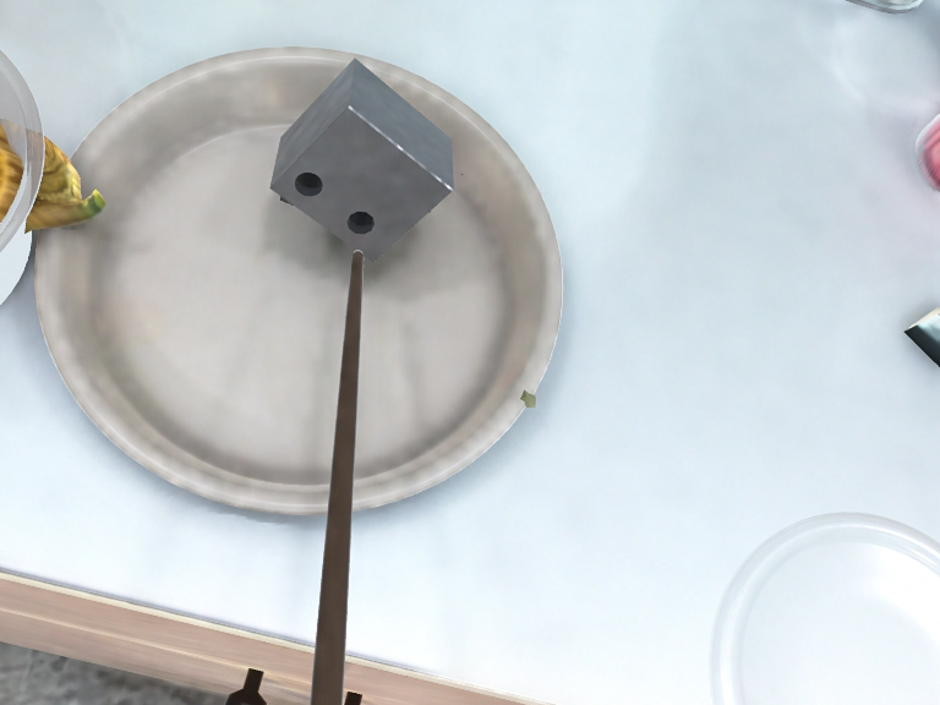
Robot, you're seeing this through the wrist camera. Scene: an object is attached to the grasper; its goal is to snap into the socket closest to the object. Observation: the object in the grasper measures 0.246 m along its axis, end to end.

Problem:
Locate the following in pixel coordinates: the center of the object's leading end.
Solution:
(358, 253)
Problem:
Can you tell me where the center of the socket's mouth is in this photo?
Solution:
(360, 222)
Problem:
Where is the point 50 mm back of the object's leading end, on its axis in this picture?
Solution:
(350, 359)
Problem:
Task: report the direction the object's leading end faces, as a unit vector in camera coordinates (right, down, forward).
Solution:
[-0.04, -0.71, 0.71]
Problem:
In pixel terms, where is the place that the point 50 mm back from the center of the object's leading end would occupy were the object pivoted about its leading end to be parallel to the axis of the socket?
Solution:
(349, 352)
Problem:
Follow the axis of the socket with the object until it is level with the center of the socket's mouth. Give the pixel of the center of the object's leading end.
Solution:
(361, 218)
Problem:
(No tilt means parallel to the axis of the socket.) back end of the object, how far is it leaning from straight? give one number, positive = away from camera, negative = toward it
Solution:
+3°
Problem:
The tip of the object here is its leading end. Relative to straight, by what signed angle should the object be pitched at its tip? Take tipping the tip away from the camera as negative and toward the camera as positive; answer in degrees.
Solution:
-3°
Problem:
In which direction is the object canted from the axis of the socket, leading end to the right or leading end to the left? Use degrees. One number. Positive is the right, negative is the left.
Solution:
-1
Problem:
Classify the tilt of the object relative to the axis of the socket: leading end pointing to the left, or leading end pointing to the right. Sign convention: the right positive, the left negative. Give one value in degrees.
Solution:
-1
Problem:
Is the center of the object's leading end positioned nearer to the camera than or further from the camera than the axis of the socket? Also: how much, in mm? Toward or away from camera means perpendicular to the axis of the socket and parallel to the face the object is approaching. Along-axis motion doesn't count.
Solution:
Nearer, 2 mm
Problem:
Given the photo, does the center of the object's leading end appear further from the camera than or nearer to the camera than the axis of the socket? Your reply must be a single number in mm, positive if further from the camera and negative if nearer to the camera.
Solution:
-2
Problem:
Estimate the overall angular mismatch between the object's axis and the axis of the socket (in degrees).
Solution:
3°
